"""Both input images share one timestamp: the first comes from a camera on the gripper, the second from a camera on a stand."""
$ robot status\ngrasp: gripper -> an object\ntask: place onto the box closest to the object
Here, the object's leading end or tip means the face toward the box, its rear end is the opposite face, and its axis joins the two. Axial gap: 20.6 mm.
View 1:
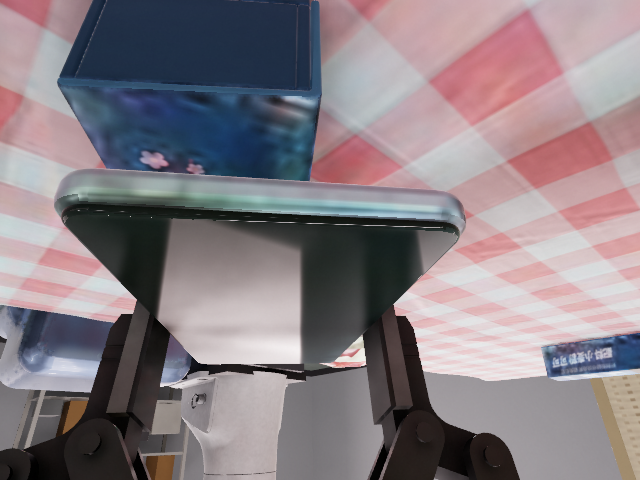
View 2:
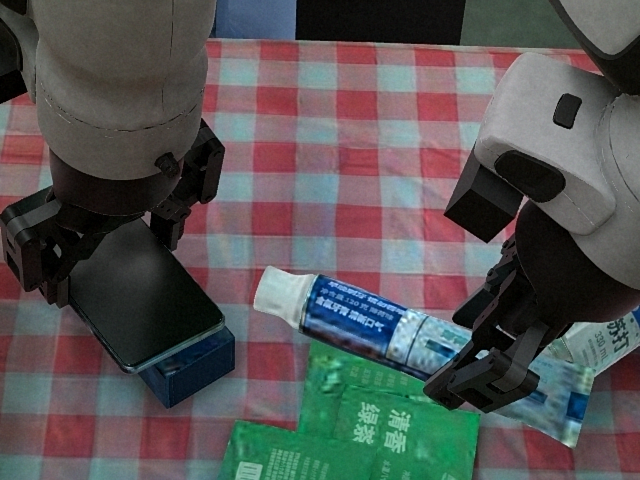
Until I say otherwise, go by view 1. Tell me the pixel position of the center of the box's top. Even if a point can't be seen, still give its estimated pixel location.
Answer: (226, 256)
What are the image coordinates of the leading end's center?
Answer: (269, 306)
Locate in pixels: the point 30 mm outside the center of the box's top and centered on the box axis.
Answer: (218, 334)
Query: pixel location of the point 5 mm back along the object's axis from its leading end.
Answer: (269, 320)
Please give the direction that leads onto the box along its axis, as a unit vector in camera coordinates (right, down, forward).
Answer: [-0.02, -0.89, 0.46]
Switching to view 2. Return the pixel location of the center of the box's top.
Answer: (134, 275)
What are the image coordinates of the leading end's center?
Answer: (111, 269)
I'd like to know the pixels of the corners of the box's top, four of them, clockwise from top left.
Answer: (34, 218), (105, 183), (239, 335), (165, 377)
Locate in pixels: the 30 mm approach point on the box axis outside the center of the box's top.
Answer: (131, 245)
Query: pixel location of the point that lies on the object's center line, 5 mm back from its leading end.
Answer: (111, 264)
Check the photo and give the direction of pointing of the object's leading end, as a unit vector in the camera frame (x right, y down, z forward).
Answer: [-0.02, 0.66, 0.75]
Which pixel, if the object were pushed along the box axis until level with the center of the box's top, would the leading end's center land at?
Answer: (113, 290)
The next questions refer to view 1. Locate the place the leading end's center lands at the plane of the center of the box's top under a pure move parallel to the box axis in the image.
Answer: (271, 254)
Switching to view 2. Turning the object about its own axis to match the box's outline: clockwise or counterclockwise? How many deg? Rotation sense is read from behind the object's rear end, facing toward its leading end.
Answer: Counterclockwise, 1°
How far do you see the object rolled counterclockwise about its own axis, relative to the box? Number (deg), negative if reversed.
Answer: -1
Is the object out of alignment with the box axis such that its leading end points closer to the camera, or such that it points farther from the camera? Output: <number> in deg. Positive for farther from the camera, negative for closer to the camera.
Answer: -1
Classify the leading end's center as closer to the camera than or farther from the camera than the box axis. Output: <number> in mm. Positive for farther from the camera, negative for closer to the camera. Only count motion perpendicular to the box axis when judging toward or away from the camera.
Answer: -11
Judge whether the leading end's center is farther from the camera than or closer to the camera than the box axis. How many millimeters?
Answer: Closer, 11 mm
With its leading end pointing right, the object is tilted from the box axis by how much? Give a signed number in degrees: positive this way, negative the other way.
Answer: 1
